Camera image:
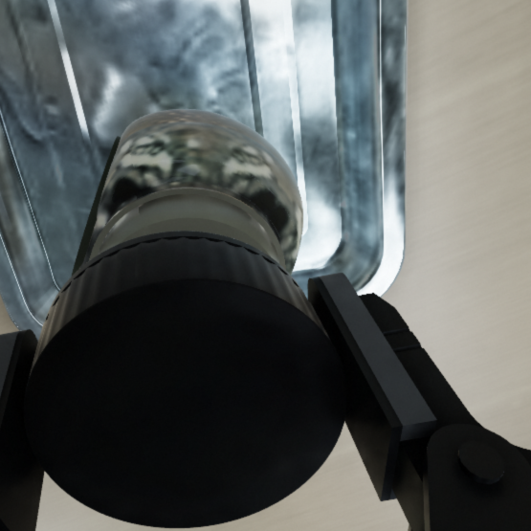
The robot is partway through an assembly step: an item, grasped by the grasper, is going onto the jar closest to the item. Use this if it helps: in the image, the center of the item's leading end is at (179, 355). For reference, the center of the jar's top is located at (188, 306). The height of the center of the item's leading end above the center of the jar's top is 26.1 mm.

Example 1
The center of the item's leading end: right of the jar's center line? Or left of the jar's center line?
Left
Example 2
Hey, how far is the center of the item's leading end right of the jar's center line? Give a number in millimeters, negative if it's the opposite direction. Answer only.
-2.6
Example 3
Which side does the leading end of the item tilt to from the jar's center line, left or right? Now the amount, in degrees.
Left, 3.3°
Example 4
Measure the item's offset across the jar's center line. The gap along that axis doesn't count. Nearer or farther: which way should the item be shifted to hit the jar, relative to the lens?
Farther
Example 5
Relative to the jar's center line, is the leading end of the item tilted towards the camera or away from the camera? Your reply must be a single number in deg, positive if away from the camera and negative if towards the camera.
0.0
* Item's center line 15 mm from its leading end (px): (184, 403)
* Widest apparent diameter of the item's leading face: 274 px
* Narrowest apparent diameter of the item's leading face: 223 px
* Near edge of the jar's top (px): (185, 216)
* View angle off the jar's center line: 33.1°
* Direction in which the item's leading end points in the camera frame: [-0.04, -0.38, 0.92]
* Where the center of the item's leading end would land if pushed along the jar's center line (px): (178, 295)
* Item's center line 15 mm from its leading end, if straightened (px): (180, 403)
